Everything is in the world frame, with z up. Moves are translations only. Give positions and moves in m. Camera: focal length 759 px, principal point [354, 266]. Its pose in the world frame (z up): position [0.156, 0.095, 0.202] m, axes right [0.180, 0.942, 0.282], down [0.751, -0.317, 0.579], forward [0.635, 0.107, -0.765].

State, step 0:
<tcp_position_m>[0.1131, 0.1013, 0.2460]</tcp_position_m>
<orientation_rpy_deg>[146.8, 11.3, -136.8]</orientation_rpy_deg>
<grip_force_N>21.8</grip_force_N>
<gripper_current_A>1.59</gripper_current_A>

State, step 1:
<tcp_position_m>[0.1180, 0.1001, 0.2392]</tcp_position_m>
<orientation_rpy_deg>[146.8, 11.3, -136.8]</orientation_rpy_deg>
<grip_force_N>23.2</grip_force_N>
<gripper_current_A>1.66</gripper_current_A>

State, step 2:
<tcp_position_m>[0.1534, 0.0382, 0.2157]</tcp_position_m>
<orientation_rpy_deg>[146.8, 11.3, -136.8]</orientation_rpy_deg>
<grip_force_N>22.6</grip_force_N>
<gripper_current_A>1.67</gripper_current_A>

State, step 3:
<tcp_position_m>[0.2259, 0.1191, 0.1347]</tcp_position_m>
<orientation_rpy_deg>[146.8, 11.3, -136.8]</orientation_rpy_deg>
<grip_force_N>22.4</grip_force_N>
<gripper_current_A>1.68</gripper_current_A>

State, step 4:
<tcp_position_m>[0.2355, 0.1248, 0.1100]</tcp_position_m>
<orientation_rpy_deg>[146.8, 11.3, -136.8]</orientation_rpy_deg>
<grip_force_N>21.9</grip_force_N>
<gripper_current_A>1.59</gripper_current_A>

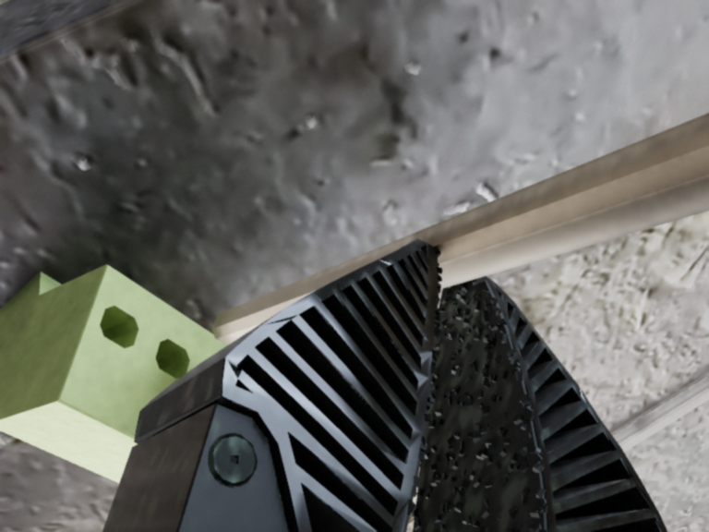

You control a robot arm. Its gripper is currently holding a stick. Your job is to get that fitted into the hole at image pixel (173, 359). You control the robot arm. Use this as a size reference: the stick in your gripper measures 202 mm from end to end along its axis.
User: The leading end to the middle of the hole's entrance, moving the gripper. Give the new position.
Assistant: [0.2418, 0.1064, 0.1069]

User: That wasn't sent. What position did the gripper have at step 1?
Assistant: [0.1180, 0.1001, 0.2392]

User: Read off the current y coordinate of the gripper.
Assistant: 0.1248

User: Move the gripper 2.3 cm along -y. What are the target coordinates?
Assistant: [0.2355, 0.1018, 0.1100]
